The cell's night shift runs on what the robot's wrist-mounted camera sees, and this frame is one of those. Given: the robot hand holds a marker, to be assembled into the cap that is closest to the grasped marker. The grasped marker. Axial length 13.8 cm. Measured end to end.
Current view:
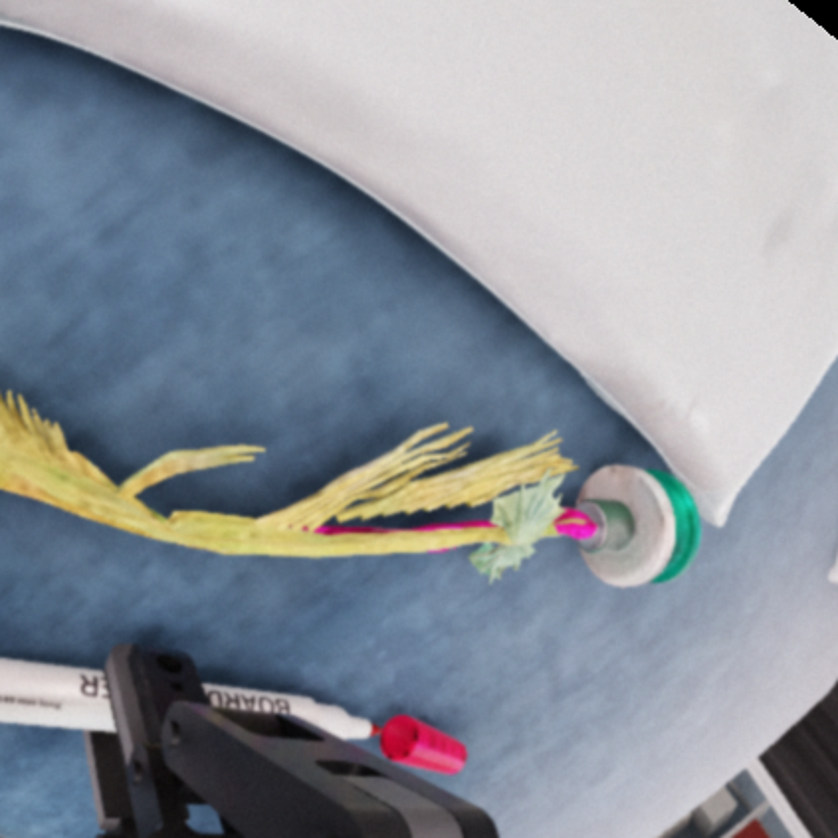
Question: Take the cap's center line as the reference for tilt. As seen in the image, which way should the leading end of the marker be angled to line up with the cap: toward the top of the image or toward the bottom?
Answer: bottom
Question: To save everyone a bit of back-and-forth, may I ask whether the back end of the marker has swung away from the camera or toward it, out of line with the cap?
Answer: Away
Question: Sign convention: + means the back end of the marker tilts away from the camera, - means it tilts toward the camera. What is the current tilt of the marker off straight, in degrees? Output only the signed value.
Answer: +7.4
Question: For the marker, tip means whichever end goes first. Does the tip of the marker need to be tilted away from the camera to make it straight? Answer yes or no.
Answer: yes
